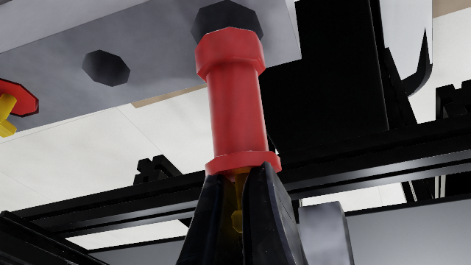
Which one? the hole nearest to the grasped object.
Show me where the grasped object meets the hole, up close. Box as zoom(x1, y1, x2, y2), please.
zoom(110, 0, 370, 260)
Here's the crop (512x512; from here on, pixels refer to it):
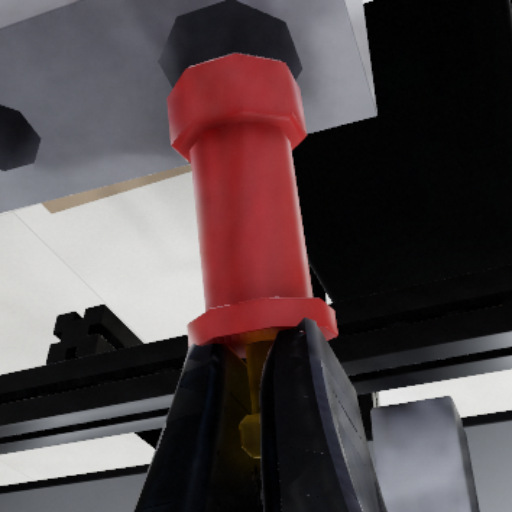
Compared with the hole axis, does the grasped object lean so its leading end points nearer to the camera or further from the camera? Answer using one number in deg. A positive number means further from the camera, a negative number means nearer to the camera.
-20
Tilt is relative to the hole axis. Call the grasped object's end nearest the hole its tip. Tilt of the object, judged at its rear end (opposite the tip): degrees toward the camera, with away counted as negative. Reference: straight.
-20°
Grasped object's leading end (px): (233, 88)
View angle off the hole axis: 36°
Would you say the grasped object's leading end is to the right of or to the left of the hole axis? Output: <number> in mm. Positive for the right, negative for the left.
+0.7
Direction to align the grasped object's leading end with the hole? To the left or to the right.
Left
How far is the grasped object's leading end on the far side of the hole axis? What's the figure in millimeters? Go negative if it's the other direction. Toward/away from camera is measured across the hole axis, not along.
-0.6
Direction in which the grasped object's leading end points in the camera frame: [-0.11, -0.95, 0.30]
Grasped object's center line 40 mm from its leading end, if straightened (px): (218, 301)
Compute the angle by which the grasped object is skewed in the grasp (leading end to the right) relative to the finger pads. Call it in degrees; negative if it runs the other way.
+1
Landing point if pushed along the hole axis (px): (235, 62)
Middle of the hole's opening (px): (230, 65)
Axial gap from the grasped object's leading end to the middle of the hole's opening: 6.5 mm
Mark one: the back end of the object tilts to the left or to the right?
right
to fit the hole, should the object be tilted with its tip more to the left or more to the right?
right
